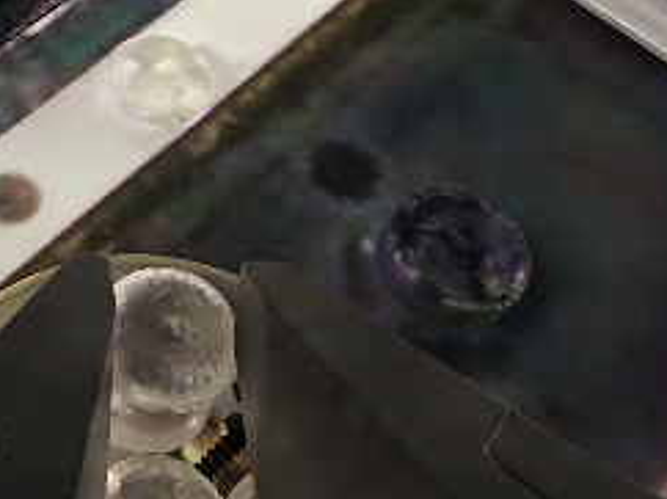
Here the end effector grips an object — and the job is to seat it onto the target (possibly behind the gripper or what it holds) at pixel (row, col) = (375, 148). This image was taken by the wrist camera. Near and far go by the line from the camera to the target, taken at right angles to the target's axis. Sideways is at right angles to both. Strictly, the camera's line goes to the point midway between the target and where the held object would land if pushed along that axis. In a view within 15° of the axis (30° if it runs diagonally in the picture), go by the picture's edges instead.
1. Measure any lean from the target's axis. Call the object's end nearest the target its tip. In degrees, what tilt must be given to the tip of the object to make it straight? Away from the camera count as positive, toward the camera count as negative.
-6.1°
